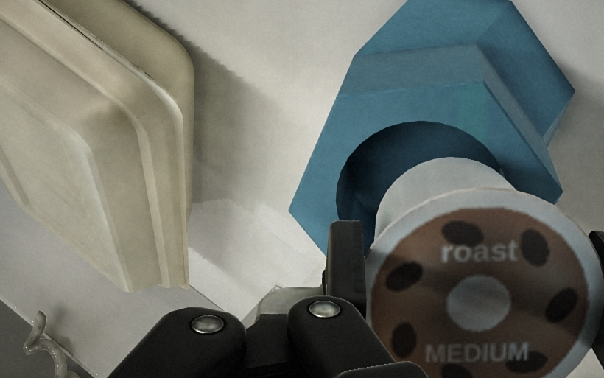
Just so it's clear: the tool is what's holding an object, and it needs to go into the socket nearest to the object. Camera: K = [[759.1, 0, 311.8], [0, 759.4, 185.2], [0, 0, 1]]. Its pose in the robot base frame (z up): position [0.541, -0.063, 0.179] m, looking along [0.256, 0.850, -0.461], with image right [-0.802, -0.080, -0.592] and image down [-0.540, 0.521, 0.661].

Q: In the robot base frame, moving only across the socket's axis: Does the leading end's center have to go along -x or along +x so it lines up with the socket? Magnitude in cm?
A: +x, 0.8 cm
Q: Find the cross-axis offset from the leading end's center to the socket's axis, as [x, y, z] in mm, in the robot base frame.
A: [7.6, -2.0, 1.8]
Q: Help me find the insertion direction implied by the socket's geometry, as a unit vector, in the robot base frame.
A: [0.33, 0.55, -0.77]
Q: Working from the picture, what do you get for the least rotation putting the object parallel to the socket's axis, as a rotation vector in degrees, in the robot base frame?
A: [-6, 5, 1]
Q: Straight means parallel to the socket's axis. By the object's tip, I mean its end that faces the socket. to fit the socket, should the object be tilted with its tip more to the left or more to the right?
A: right
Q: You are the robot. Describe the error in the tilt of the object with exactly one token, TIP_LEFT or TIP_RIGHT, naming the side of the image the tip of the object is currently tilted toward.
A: TIP_LEFT
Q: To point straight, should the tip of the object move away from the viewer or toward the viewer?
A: toward
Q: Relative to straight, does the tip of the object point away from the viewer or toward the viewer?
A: away
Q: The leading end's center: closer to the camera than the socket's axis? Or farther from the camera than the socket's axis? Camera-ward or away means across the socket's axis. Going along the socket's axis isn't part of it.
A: farther
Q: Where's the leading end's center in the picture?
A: x=447, y=224
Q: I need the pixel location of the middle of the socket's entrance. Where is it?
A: x=420, y=202
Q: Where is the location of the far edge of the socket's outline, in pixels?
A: x=420, y=277
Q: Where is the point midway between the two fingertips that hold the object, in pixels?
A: x=464, y=260
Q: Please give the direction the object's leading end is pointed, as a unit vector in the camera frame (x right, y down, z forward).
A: [0.02, -0.34, 0.94]
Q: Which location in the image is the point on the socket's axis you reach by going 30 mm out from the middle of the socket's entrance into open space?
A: x=417, y=258
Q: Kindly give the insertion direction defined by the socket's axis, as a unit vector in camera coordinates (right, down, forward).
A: [0.15, -0.40, 0.91]
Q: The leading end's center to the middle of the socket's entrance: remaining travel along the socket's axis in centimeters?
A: 0.4 cm
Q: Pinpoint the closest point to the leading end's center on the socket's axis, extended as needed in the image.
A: x=420, y=208
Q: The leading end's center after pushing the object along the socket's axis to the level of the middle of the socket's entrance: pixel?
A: x=446, y=217
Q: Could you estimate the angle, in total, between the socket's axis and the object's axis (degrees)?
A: 8°
